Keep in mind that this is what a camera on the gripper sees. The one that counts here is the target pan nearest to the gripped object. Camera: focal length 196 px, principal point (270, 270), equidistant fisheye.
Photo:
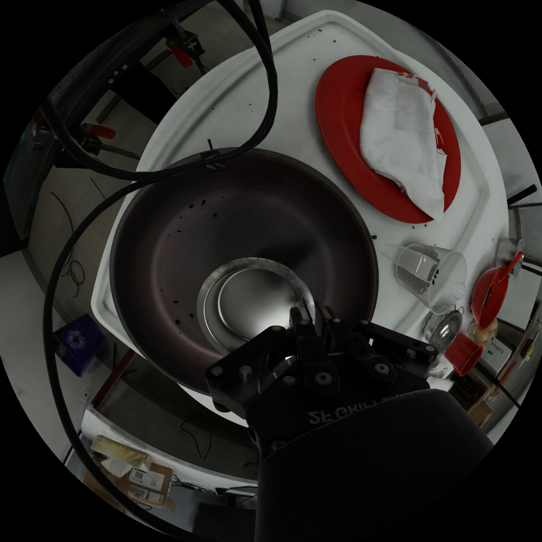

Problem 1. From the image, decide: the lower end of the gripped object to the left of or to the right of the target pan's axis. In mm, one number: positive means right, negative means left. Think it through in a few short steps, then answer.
Leading end at (257, 306), target pan at (233, 312)
Gap along the axis ≈ 6.3 mm
Pushed straight in, it lands at (257, 303)
Its miss has a component of 22.1 px right
Scale that way ≈ 1.02 px/mm
Offset = 22.1 / 1.02 = 21.7 mm
=> 21.7
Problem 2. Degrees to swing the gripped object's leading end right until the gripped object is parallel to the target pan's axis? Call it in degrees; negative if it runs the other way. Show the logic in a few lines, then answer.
Leading end at (257, 306)
20 mm back along its center line: (254, 316)
If it were straight, that would be at (257, 317)
The difference has a component of 2.5 px left
At about 1.18 px/mm, that's 2.5 / 1.18 = 2.1 mm
Its rear end leans asin(2.1 / 20) = 6° that way, so its leading end points right
=> -6
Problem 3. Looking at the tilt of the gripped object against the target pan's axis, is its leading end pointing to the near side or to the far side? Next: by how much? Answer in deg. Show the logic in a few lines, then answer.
If it were straight, the gripped object would be seen about 28° from end-on
It's seen about 25° from end-on
Its rear end leans 28 - 25 = 3° to the near side, so its leading end points to the far side
=> Far side, 3°
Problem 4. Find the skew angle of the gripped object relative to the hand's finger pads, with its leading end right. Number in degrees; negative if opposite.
3
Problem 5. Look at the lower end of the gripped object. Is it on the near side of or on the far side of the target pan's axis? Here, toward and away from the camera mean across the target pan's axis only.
Near side
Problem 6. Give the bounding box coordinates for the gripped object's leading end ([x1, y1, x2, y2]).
[215, 264, 301, 342]
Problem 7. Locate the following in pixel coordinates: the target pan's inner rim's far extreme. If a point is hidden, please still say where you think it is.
(225, 398)
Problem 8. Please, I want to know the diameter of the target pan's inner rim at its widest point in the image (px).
264 px
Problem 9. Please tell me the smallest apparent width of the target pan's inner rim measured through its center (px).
244 px
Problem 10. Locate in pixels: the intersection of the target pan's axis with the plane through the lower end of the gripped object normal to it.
(233, 315)
